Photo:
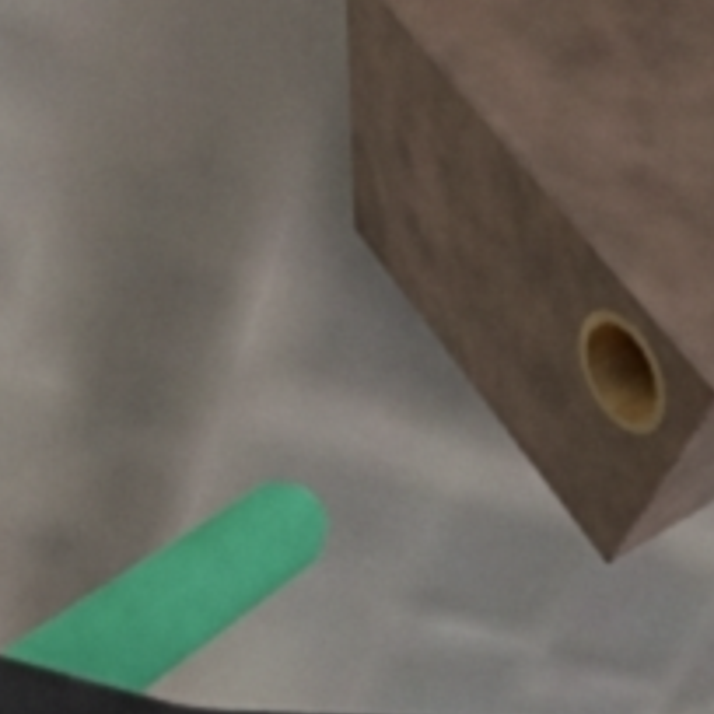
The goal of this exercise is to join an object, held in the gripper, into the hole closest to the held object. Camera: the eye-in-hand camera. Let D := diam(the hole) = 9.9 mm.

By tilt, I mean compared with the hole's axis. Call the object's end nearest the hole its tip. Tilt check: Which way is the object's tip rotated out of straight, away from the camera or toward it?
The tip is rotated 19° away from the camera.

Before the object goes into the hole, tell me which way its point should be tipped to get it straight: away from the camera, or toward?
Toward

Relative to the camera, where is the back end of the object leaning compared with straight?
Toward the camera

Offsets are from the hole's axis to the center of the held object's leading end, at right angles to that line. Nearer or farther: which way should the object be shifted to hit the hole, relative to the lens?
Nearer

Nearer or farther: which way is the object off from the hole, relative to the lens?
Farther

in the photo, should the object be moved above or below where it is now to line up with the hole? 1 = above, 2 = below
2

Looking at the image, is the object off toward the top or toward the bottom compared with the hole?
It's off toward the top of the image.

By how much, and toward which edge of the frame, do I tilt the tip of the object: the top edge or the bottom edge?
5° toward the bottom edge

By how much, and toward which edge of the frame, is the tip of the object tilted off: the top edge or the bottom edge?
5° toward the top edge

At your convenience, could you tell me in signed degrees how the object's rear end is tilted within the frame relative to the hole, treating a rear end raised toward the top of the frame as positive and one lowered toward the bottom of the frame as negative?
-5°
